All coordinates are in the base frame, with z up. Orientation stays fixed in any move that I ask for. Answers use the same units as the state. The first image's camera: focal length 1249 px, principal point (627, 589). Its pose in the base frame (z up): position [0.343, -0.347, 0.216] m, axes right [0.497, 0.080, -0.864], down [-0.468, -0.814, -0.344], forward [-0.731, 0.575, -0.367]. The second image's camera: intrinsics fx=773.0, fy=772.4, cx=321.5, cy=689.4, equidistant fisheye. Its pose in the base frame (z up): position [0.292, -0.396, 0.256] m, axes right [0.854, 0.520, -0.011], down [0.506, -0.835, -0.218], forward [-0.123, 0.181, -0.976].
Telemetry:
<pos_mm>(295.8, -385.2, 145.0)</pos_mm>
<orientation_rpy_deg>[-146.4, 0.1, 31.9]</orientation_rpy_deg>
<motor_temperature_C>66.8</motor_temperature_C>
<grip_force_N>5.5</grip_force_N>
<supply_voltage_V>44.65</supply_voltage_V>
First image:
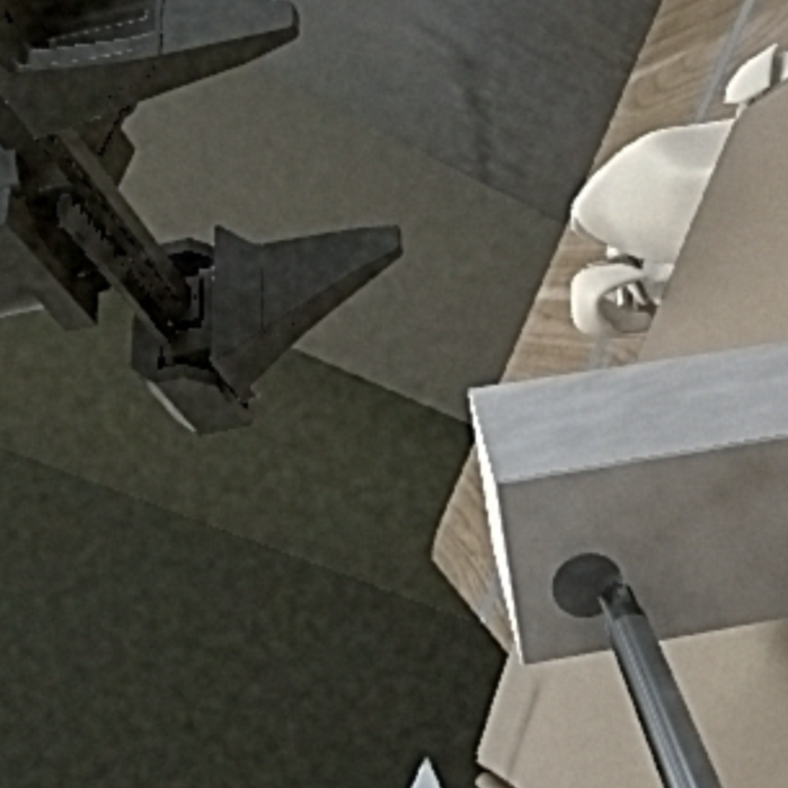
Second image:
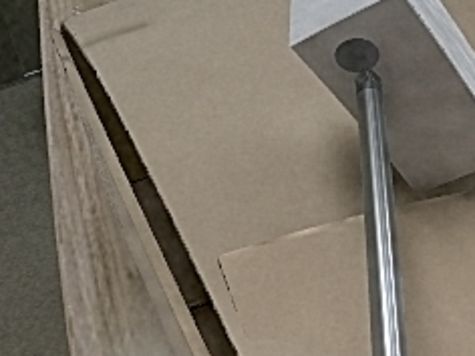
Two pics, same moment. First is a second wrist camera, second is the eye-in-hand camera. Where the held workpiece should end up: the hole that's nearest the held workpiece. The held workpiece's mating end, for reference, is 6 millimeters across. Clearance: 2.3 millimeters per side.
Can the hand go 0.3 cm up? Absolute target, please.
(295.8, -385.2, 148.0)
